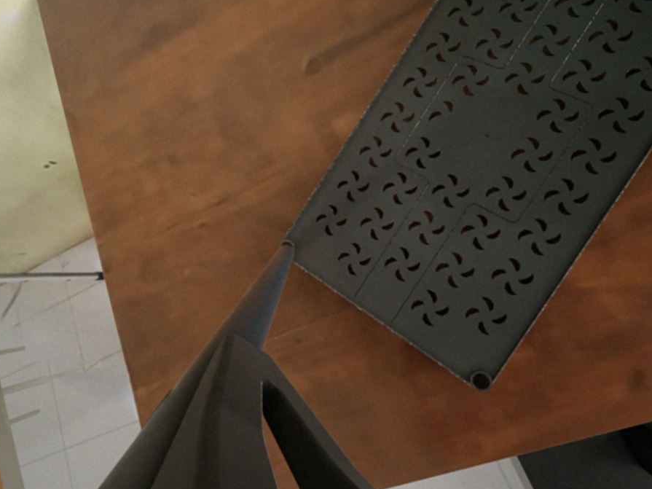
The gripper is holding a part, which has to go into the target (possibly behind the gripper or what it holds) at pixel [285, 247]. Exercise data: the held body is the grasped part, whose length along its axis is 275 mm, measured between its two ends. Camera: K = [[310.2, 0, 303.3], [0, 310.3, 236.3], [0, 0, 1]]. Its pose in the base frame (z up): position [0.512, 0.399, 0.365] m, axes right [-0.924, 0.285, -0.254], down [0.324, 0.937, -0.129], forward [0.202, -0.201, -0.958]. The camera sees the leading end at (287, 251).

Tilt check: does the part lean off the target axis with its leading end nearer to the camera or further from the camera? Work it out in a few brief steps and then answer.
Leading end at (287, 251)
50 mm back along its center line: (282, 259)
If it were straight, that would be at (268, 246)
The difference has a component of 16.2 px nearer to the camera
At about 1.14 px/mm, that's 16.2 / 1.14 = 14.2 mm
Its rear end leans asin(14.2 / 50) = 16° that way, so its leading end points further from the camera
Answer: Further
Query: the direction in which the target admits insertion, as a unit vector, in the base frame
[0.00, 0.00, -1.00]
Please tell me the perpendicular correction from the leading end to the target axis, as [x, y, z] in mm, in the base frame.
[2.4, -4.9, 0.0]
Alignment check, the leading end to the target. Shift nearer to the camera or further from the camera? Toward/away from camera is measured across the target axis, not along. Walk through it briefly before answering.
Leading end at (287, 251), target at (285, 247)
Gap along the axis ≈ 8.0 mm
Pushed straight in, it lands at (289, 251)
Its miss has a component of 4.4 px nearer to the camera
Scale that way ≈ 0.94 px/mm
Offset = 4.4 / 0.94 = 4.7 mm
Answer: Further
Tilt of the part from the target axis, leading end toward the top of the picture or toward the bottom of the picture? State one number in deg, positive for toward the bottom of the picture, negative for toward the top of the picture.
-9
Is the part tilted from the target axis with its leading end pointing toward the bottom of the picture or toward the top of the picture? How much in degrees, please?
Up, 9°
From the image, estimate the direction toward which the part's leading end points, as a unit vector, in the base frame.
[0.15, -0.28, -0.95]
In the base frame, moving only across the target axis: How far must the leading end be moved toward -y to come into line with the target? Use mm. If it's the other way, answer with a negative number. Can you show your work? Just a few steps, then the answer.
Move toward the bottom of the picture ≈ -2.7 mm, along [0.56, 0.83, 0.00]
Move further from the camera ≈ 4.7 mm, along [0.83, -0.56, 0.00]
y: -2.7 × 0.83 + 4.7 × -0.56 = -4.9 mm
Answer: 4.9
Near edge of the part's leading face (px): (293, 252)
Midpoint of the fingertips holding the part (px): (218, 374)
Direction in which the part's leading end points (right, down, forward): [0.02, -0.09, 1.00]
